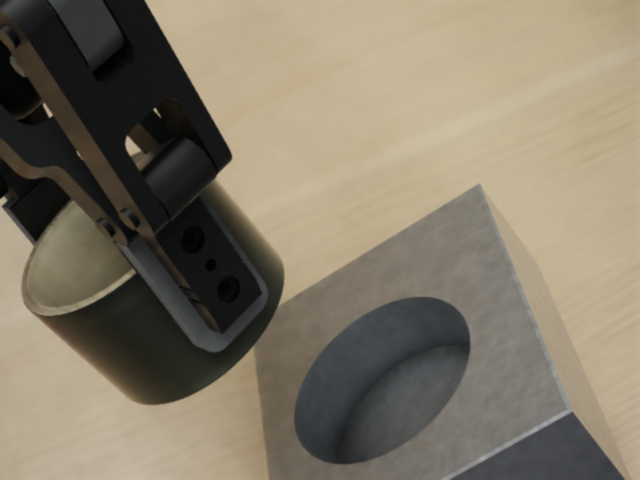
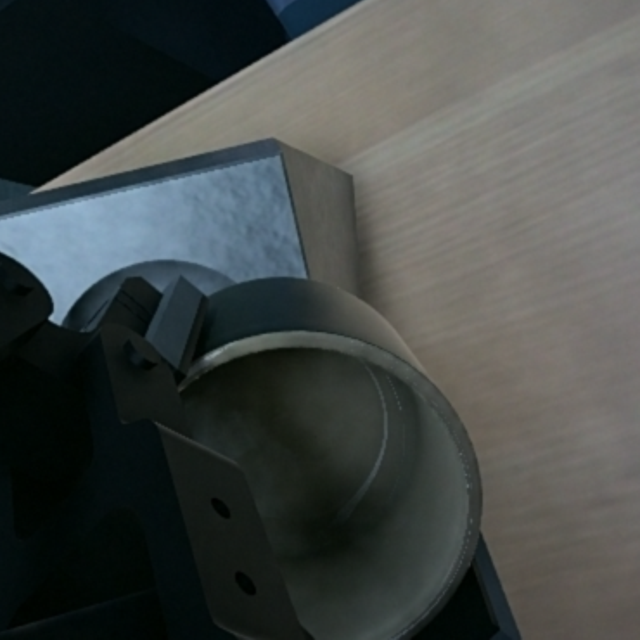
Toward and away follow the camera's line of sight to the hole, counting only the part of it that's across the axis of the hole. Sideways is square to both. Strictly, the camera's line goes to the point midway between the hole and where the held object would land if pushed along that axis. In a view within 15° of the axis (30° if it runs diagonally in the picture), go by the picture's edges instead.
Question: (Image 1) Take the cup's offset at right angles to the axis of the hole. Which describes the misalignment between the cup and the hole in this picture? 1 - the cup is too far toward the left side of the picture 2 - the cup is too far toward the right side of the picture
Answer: 1
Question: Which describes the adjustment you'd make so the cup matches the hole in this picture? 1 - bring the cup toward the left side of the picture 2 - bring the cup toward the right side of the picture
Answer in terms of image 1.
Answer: 2
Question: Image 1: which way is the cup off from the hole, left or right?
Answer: left
